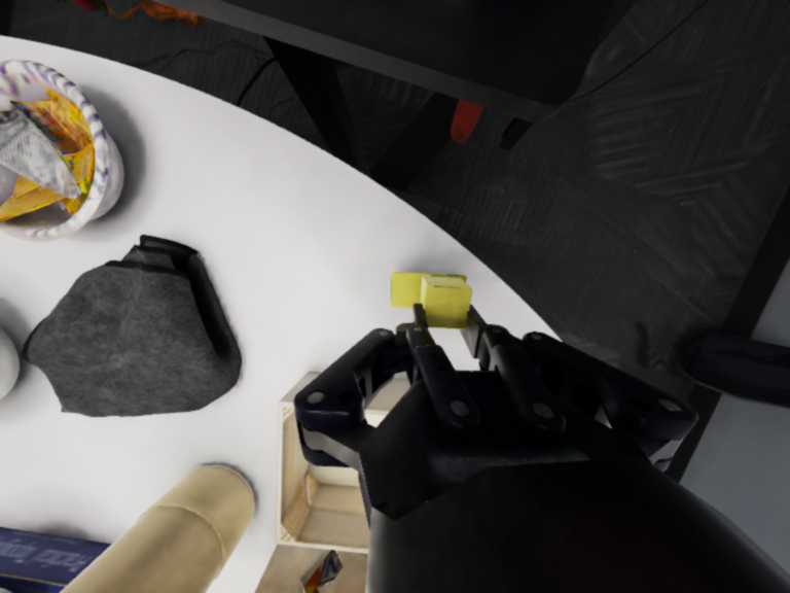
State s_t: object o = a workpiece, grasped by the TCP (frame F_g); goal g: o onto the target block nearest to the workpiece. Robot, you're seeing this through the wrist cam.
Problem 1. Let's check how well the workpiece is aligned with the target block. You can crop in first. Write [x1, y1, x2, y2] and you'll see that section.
[330, 220, 530, 420]
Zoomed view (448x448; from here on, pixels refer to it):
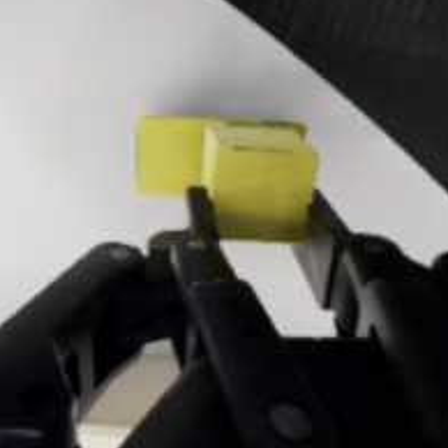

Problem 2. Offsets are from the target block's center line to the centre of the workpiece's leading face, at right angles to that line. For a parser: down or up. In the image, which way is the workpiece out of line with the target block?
down

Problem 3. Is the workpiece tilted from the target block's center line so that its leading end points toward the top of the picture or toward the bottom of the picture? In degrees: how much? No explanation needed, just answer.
Up, 13°

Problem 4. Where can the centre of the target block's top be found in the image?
(219, 159)

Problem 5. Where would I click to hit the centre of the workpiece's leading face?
(246, 168)

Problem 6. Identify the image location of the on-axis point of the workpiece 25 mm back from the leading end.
(260, 195)

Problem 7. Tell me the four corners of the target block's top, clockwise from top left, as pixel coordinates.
(137, 114), (308, 123), (301, 204), (133, 195)

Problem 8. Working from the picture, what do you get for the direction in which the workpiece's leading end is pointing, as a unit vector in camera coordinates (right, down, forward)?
[0.03, -0.32, 0.95]

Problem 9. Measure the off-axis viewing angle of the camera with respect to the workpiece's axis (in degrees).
21°

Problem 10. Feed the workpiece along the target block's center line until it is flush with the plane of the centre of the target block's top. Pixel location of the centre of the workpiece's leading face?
(244, 167)

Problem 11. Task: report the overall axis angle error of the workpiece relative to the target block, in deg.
13°
